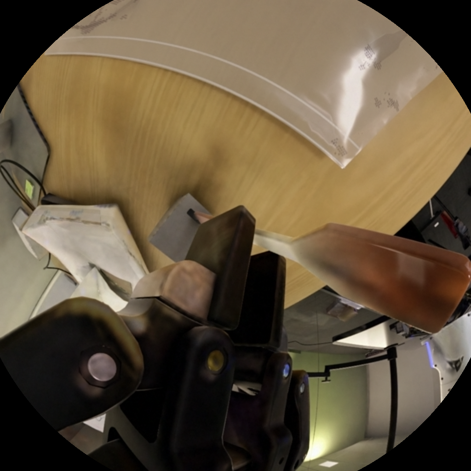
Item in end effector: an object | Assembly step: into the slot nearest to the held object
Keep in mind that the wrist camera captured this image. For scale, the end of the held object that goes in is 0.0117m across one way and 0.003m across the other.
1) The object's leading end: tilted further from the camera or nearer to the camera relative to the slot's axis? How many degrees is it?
further, 5°
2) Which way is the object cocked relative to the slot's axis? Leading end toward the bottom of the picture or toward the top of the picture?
up
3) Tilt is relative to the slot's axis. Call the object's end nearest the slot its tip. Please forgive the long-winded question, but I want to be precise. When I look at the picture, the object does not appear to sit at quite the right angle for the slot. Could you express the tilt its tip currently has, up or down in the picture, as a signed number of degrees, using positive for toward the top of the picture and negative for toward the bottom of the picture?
+7°
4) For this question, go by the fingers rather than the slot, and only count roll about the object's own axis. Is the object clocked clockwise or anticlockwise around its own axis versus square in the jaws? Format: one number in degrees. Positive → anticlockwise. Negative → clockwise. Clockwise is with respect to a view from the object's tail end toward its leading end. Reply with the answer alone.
-10
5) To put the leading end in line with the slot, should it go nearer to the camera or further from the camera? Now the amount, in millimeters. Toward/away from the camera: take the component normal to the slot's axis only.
nearer, 1.9 mm
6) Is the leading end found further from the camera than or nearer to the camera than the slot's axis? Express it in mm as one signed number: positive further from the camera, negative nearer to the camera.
+1.9
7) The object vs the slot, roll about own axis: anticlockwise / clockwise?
clockwise
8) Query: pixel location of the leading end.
(198, 217)
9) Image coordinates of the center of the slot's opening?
(194, 216)
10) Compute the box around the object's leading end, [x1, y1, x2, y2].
[194, 211, 203, 223]
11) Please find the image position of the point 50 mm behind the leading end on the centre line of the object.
(223, 225)
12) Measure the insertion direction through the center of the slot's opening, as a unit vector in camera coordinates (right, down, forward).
[-0.51, -0.04, 0.86]
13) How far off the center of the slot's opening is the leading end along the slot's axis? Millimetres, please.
Hard to tell from this far: about 0 to 10 mm. A closer look would settle it.
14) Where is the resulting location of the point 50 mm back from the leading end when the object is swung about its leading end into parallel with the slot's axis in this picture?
(229, 213)
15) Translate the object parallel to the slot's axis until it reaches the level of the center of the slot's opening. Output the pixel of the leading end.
(197, 217)
